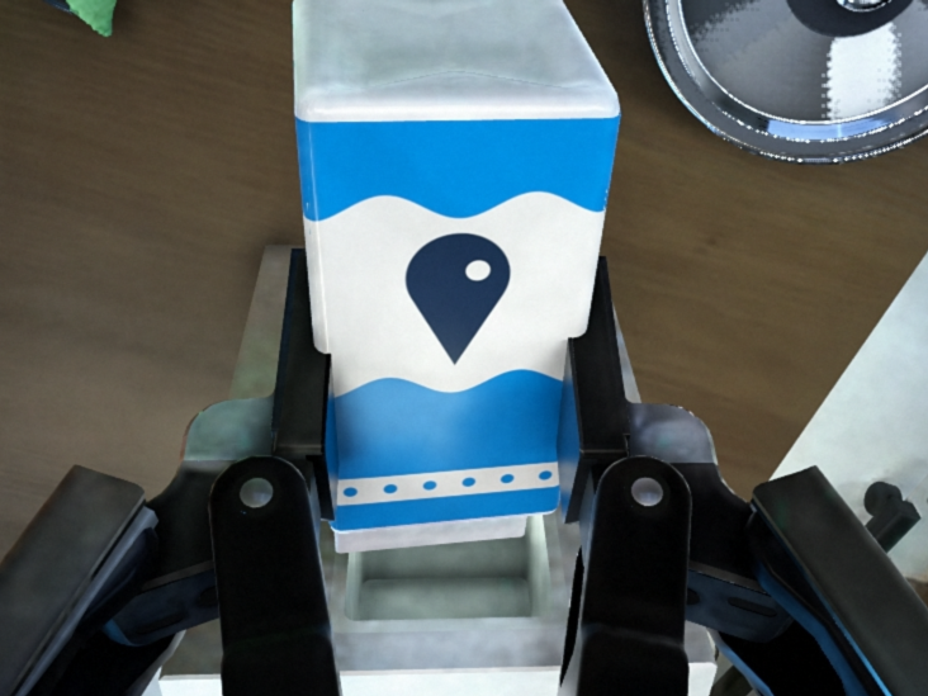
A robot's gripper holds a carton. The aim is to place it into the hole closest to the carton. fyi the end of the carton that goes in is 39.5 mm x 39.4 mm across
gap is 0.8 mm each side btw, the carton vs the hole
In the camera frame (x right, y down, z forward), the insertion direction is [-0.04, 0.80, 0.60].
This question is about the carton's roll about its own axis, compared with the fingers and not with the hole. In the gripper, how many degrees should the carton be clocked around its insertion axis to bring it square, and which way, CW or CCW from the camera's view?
6° CW
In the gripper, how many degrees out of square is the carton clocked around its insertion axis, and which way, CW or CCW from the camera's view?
6° CCW
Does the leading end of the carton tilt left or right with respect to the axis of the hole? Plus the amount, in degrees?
1° left
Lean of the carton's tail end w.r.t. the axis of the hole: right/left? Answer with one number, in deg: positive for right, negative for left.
1
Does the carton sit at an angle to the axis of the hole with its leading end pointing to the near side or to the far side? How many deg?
4° to the far side
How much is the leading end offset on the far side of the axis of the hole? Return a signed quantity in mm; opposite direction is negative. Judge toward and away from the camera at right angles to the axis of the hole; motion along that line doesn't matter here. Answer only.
-4.6
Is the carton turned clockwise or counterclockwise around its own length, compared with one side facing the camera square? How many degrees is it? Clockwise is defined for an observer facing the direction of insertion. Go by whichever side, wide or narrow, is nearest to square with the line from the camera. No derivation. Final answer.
7° counterclockwise
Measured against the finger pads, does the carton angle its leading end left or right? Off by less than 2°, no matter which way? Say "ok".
ok
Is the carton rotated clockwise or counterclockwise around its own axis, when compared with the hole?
Counterclockwise
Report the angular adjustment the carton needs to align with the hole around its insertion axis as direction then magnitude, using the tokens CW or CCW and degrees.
CW 6
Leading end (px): [430, 541]
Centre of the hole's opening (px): [448, 539]
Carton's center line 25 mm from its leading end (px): [432, 456]
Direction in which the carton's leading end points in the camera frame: [-0.05, 0.75, 0.66]
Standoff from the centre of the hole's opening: 4.3 mm
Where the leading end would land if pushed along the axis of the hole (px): [430, 556]
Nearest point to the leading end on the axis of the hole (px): [448, 525]
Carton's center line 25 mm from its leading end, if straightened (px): [431, 449]
